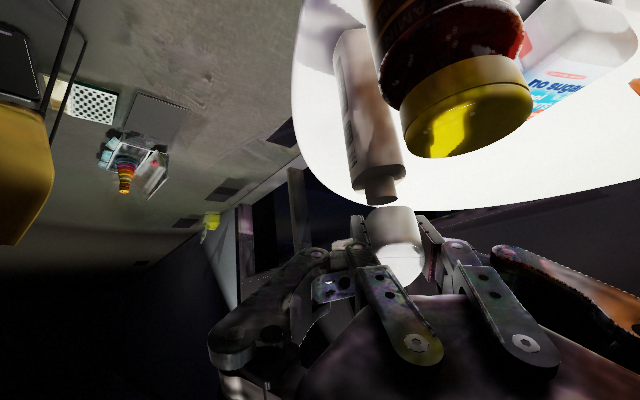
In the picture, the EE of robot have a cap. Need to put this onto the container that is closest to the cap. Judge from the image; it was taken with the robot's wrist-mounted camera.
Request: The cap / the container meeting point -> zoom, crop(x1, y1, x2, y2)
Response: crop(310, 150, 450, 290)
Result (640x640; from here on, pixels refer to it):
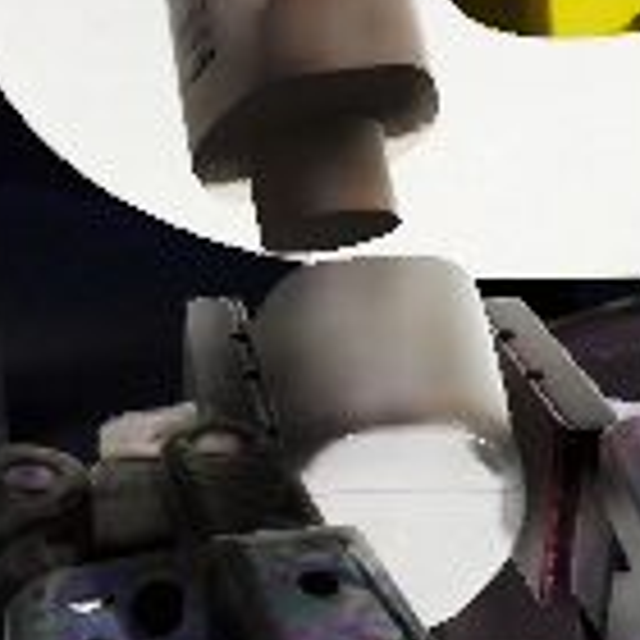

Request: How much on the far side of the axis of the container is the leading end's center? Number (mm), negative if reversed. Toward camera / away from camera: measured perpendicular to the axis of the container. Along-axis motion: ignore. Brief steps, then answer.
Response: Leading end at (357, 378), container at (332, 233)
Gap along the axis ≈ 18.6 mm
Pushed straight on, it lands at (329, 238)
Its miss has a component of 4.0 px to the far side
Scale that way ≈ 2.08 px/mm
Offset = 4.0 / 2.08 = 1.9 mm
=> 1.9

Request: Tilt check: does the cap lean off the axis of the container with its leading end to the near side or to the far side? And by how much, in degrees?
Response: 27 degrees to the far side
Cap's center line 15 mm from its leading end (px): (378, 481)
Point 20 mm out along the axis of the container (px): (362, 386)
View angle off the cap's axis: 53 degrees
